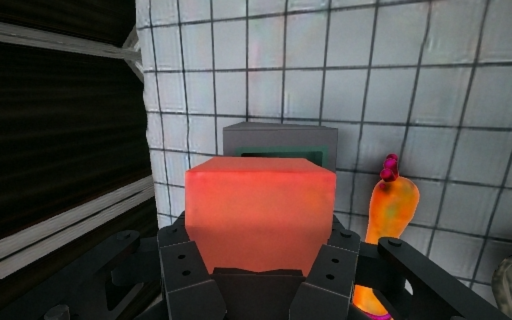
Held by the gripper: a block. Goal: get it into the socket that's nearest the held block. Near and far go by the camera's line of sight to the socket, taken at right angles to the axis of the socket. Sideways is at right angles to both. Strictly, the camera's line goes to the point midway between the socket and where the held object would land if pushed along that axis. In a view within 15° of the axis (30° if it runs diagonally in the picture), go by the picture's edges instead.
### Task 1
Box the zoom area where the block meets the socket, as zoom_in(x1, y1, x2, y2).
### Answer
zoom_in(130, 100, 350, 320)
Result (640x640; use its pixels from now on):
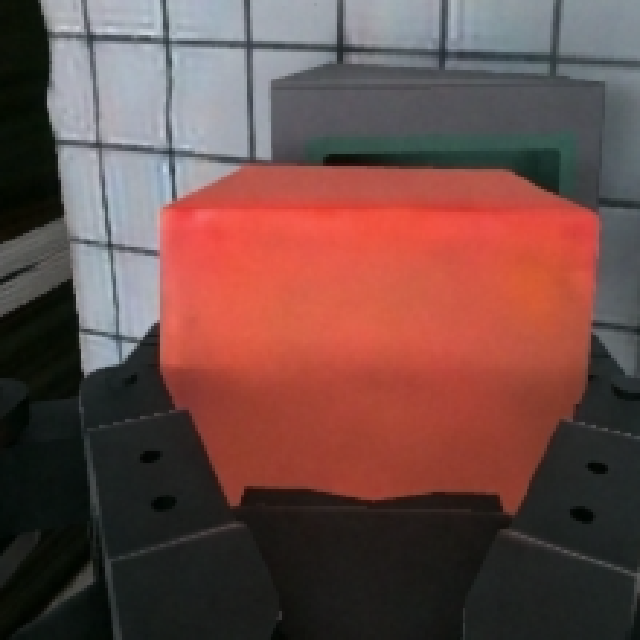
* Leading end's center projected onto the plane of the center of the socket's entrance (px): (363, 269)
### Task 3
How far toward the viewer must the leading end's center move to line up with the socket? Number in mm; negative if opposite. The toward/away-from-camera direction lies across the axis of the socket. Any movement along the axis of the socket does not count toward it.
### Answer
-11.3
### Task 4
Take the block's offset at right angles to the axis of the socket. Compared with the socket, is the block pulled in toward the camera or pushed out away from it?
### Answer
Pulled in
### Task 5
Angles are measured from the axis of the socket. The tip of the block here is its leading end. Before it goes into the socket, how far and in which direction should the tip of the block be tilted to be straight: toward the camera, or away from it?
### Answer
7° toward the camera
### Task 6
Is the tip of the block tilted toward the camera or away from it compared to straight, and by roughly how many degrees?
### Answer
Away from the camera, 7°
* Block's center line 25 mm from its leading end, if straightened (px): (388, 338)
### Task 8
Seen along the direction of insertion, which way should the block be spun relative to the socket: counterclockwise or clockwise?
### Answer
It should be spun counterclockwise.
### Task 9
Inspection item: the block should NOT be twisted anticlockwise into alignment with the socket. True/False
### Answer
False
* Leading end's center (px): (373, 297)
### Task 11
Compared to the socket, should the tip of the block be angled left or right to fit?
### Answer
Left.
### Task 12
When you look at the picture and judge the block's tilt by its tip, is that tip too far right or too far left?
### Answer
The tip is too far right.
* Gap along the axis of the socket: 22.6 mm
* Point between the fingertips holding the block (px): (373, 341)
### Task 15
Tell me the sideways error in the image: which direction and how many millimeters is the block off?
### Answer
Left, 20.7 mm
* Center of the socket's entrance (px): (441, 267)
